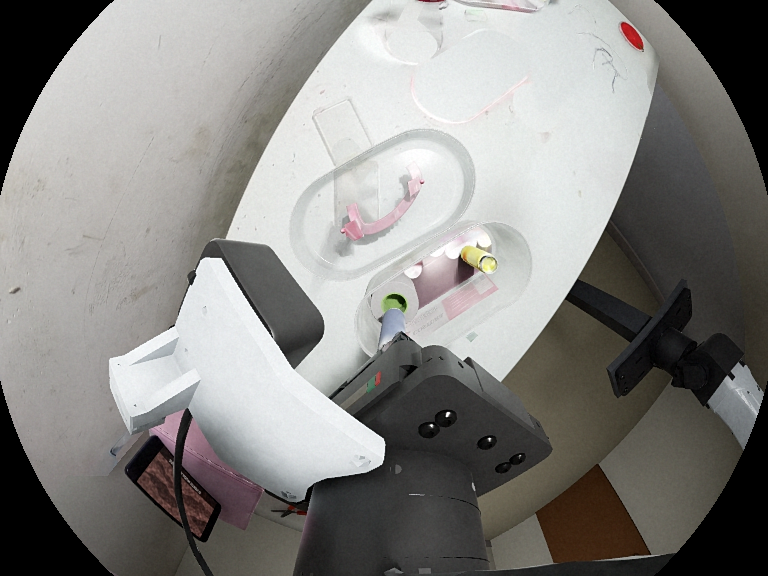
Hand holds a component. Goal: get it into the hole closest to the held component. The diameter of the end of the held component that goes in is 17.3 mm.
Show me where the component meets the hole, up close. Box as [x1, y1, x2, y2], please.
[340, 260, 440, 360]
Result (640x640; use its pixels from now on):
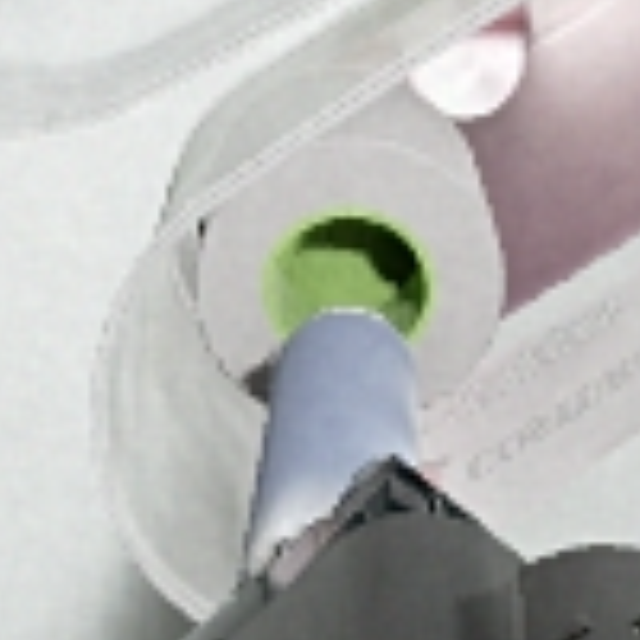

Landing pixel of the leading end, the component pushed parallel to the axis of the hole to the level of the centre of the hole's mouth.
(345, 314)

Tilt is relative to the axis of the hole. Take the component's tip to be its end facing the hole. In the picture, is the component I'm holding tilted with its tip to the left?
No

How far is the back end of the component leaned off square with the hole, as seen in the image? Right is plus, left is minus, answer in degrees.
-3.3°

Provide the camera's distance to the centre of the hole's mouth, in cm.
22.7 cm

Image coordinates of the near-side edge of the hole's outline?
(345, 214)

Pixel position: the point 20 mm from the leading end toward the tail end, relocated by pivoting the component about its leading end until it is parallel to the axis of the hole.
(350, 428)

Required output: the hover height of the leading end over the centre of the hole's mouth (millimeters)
14.8 mm

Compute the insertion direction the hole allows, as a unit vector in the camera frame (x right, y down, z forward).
[0.02, -0.30, 0.96]

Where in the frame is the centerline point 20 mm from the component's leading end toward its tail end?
(340, 427)

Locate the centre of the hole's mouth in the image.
(349, 289)

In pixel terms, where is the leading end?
(347, 358)

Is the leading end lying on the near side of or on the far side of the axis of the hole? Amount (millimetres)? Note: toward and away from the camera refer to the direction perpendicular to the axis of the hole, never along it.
Far side, 3.5 mm

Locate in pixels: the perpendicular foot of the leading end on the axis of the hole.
(351, 332)

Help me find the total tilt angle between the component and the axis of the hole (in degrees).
3.4°
